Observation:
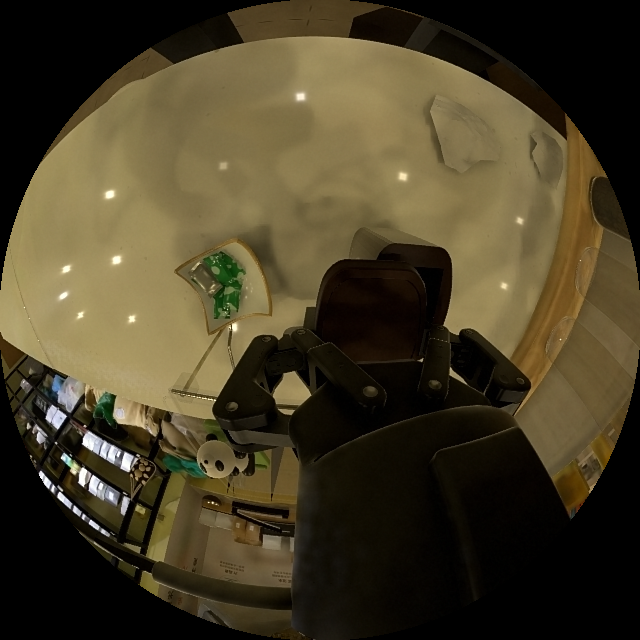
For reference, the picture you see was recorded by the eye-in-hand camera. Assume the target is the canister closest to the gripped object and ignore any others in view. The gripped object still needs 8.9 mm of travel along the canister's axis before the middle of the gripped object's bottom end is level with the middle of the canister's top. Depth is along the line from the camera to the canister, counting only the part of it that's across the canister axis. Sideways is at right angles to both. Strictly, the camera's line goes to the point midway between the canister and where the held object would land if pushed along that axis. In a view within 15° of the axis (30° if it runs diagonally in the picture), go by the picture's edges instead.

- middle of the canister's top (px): (409, 310)
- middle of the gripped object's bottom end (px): (368, 333)
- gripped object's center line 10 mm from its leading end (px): (370, 341)
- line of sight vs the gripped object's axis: 35 deg
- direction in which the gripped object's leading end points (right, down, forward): [0.01, -0.49, 0.87]
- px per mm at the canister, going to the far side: 1.2
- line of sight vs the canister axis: 35 deg
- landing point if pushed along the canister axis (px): (365, 326)
